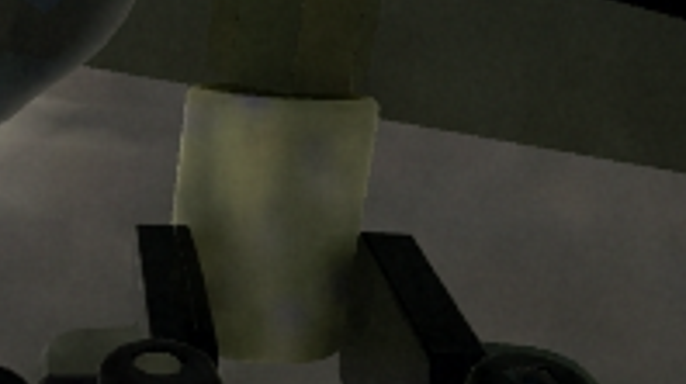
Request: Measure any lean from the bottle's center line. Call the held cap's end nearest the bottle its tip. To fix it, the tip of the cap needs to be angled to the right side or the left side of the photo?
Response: It needs to be angled to the right side.

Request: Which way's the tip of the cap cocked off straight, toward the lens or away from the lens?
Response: Away
